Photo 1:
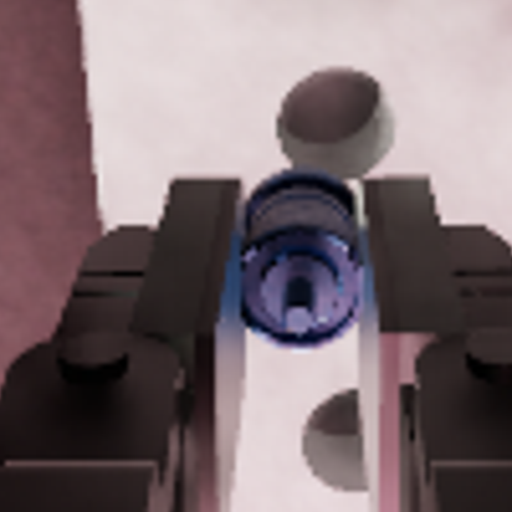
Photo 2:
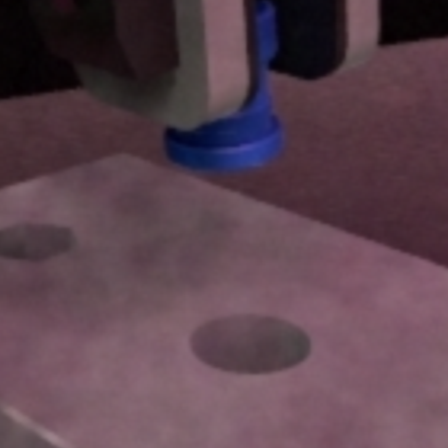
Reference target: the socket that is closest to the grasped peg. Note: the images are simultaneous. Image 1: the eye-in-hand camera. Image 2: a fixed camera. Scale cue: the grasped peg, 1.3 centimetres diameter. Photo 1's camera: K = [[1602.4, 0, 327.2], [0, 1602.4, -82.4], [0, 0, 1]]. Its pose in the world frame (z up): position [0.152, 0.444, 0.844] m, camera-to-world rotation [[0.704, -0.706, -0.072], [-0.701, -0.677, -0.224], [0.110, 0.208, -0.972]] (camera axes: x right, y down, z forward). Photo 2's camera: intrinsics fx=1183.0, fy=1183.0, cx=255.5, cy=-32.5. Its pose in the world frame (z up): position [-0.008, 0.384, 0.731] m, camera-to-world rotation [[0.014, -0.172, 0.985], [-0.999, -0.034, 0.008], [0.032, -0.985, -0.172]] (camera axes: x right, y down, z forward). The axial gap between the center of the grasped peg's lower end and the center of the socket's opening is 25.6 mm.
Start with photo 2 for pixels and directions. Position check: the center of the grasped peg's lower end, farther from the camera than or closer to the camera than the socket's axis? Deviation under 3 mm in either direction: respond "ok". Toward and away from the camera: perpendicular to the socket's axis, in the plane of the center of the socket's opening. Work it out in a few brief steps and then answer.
Photo 2: leading end at (224, 148), socket at (250, 342)
Photo 1: leading end at (302, 225), socket at (336, 125)
Let g be the gap along the axis, d the offset away from photo 2's camera, and s the offset to the right in photo 2
s ≈ -3.6 mm
In photo 2 it looks 20.1 mm out along the axis: 0.89 g + 0.46 d + 0.01 s = 20.1
In photo 1 it looks -6.7 mm across the axis (right is positive): 0.89 d + 0.46 s = -6.7
Solving: g = 25.6 mm, d = -5.7 mm
Answer: closer
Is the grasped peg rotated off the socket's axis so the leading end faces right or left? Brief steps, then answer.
Leading end at (224, 148)
10 mm back along its center line: (218, 62)
If it were straight, that would be at (227, 60)
The difference has a component of 8.7 px left
At about 9.29 px/mm, that's 8.7 / 9.29 = 0.9 mm
Its rear end leans asin(0.9 / 10) = 5° that way, so its leading end points right
Answer: right
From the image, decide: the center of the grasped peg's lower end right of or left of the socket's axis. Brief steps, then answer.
Leading end at (224, 148), socket at (250, 342)
Gap along the axis ≈ 25.6 mm
Pushed straight in, it lands at (218, 366)
Its miss has a component of 31.1 px left
Scale that way ≈ 8.66 px/mm
Offset = 31.1 / 8.66 = 3.6 mm
Answer: left
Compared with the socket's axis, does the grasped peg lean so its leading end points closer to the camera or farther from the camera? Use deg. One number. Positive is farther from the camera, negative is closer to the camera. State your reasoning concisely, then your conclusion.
If it were straight, the grasped peg would be seen about 71° from end-on
It's seen about 68° from end-on
Its rear end leans 71 - 68 = 3° closer to the camera, so its leading end points farther from the camera
Answer: 3
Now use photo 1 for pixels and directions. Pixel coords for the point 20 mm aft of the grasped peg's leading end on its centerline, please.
(298, 308)
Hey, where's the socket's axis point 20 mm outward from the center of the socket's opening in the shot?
(358, 187)
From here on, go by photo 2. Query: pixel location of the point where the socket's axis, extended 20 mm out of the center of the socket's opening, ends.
(255, 180)
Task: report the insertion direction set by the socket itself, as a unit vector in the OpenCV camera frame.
[-0.03, 0.98, 0.17]
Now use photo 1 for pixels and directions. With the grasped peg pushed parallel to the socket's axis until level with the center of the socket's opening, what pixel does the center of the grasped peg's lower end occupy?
(282, 139)
